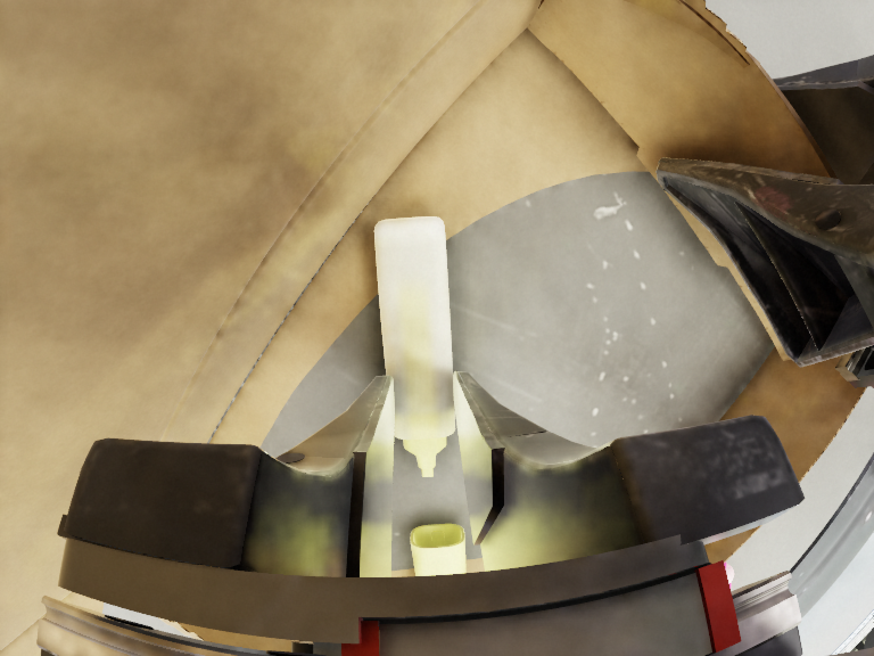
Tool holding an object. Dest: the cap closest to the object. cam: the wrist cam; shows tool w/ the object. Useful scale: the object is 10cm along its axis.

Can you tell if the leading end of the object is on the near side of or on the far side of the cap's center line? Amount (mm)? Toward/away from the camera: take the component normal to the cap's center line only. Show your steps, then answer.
Leading end at [427, 476], cap at [437, 535]
Gap along the axis ≈ 30.8 mm
Pushed straight in, it lands at [433, 531]
Its miss has a component of 4.3 px to the far side
Scale that way ≈ 1.49 px/mm
Offset = 4.3 / 1.49 = 2.9 mm
So: far side, 2.9 mm
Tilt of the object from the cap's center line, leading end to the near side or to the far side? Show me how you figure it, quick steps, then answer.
If it were straight, the object would be seen about 55° from end-on
It's seen about 52° from end-on
Its rear end leans 55 - 52 = 3° to the near side, so its leading end points to the far side
So: far side
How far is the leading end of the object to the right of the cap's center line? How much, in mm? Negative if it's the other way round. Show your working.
Leading end at [427, 476], cap at [437, 535]
Gap along the axis ≈ 30.8 mm
Pushed straight in, it lands at [433, 531]
Its miss has a component of 3.9 px left
Scale that way ≈ 2.29 px/mm
Offset = 3.9 / 2.29 = 1.7 mm
So: -1.7
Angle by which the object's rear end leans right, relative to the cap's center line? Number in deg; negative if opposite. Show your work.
Leading end at [427, 476]
50 mm back along its center line: [418, 362]
If it were straight, that would be at [417, 360]
The difference has a component of 1.2 px right
At about 2.82 px/mm, that's 1.2 / 2.82 = 0.4 mm
Its rear end leans asin(0.4 / 50) = 0° that way
So: 0
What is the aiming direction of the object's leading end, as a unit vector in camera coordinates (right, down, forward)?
[0.05, 0.95, 0.31]
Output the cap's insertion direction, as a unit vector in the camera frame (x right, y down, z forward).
[0.07, 0.96, 0.26]
